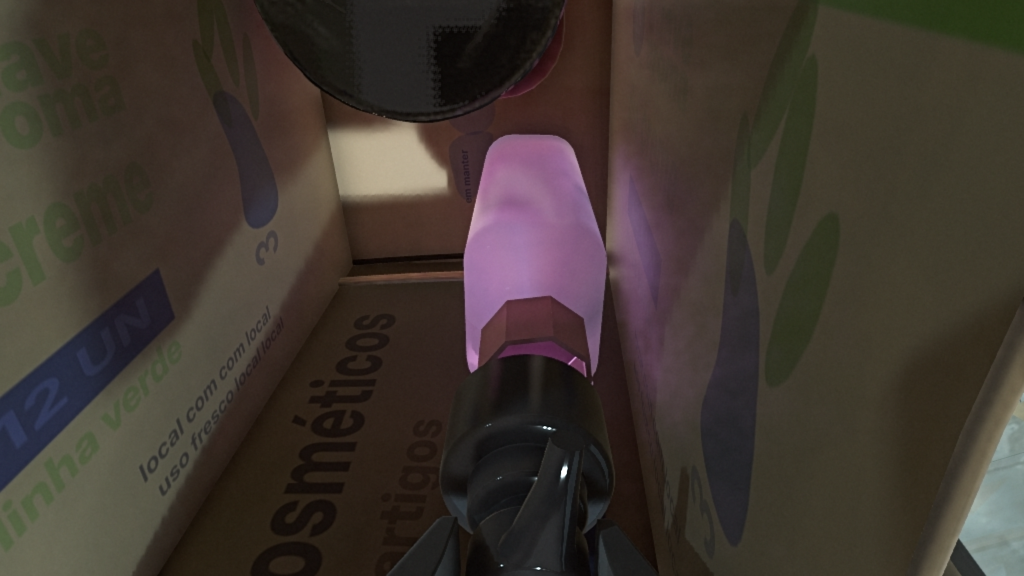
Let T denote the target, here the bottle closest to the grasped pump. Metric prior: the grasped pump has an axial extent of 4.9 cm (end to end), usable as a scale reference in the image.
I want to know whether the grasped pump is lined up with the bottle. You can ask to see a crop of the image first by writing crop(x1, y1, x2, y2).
crop(350, 216, 710, 576)
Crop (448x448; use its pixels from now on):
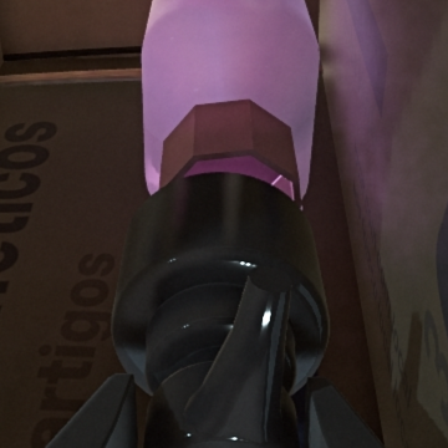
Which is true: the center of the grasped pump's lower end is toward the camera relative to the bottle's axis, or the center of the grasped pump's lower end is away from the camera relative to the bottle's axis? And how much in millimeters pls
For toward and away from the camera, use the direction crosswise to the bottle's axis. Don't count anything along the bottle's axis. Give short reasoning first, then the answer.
Leading end at (219, 253), bottle at (231, 210)
Gap along the axis ≈ 12.0 mm
Pushed straight on, it lands at (218, 212)
Its miss has a component of 1.8 px away from the camera
Scale that way ≈ 4.03 px/mm
Offset = 1.8 / 4.03 = 0.4 mm
Answer: Away, 0.4 mm
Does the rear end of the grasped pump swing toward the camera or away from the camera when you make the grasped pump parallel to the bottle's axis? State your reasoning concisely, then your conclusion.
If it were straight, the grasped pump would be seen about 41° from end-on
It's seen about 37° from end-on
Its rear end leans 41 - 37 = 4° toward the camera, so its leading end points away from the camera
Answer: Away
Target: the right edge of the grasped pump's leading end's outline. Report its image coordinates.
(315, 251)
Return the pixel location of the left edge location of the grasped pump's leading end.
(124, 255)
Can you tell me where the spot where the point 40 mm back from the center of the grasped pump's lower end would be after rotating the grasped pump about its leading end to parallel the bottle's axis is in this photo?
(222, 443)
